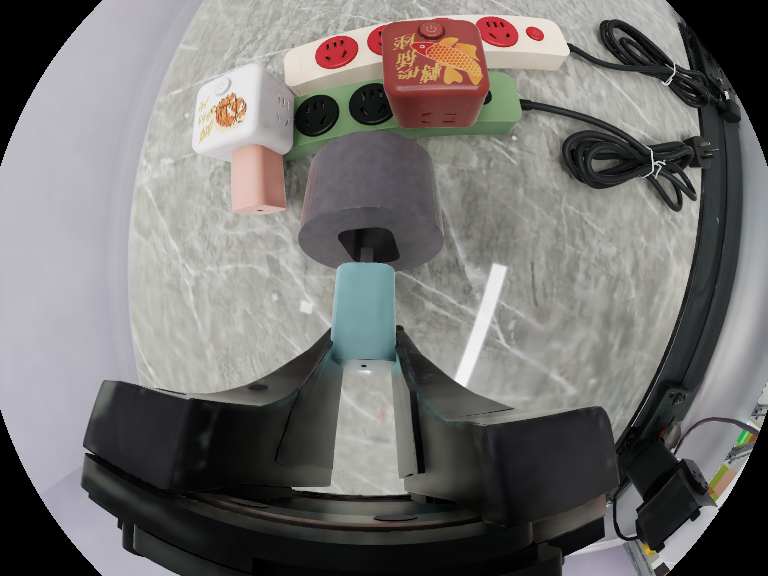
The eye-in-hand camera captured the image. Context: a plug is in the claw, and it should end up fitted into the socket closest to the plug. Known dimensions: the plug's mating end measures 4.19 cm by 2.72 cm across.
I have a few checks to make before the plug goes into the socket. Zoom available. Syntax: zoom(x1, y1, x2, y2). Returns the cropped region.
zoom(230, 140, 480, 390)
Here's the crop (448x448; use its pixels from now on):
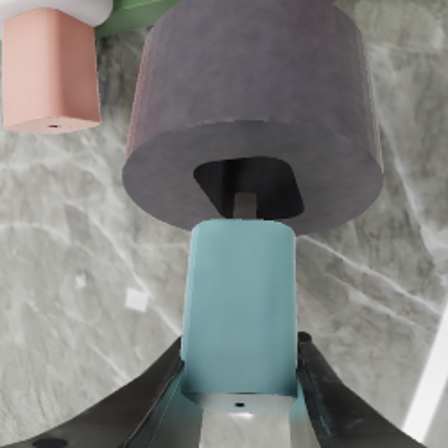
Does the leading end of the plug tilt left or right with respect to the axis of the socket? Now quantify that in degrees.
Right, 0.8°
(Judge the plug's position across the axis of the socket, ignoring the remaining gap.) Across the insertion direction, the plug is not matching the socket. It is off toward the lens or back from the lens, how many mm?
Toward the lens, 5.8 mm.
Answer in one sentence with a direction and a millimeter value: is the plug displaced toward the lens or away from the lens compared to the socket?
It is displaced 5.8 mm toward the lens.
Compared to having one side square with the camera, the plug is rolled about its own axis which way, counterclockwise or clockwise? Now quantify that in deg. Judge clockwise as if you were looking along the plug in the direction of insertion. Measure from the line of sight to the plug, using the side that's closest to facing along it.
Counterclockwise, 2.2°
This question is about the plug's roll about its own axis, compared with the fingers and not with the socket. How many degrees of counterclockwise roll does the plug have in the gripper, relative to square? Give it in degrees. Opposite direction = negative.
+0.1
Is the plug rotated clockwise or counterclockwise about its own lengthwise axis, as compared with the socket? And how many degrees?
Clockwise, 12.6°
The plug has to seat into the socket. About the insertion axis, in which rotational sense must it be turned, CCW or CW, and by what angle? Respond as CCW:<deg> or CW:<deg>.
CCW:12.6
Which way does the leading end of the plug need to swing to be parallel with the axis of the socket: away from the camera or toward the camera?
Toward
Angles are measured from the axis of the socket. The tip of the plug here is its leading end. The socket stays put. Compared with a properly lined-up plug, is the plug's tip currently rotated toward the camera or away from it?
The tip is rotated 5.1° away from the camera.
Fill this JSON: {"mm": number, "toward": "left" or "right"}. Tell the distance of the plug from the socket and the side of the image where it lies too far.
{"mm": 1.8, "toward": "left"}
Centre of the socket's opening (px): [252, 193]
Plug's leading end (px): [246, 204]
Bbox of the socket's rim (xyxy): [193, 156, 304, 221]
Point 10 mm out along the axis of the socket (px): [251, 222]
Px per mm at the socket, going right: 3.2
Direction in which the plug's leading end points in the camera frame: [0.01, -0.92, 0.39]
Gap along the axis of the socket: 6.5 mm
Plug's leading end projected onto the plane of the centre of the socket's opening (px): [246, 184]
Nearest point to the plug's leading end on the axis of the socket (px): [252, 212]
